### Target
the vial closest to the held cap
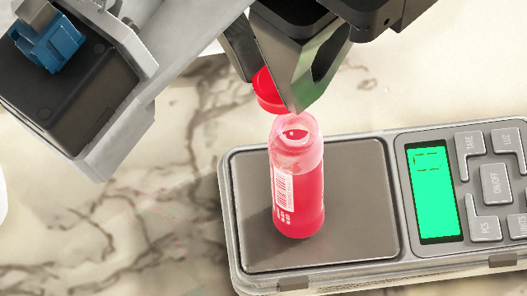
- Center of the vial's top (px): (295, 127)
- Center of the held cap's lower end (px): (280, 95)
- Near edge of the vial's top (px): (295, 147)
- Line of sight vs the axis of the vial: 32°
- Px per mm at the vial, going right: 3.0
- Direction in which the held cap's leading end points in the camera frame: [0.03, 0.52, 0.85]
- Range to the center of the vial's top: 61.8 cm
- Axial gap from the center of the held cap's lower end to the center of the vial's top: 9.9 mm
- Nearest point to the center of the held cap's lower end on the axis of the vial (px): (294, 111)
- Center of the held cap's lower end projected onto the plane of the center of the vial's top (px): (281, 111)
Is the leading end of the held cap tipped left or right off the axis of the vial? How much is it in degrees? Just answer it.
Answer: Left, 1°
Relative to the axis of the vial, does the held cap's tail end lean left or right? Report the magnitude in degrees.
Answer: Right, 1°
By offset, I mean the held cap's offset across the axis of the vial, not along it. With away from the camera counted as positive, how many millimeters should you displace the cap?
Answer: -6.7 mm
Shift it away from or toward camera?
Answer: Toward
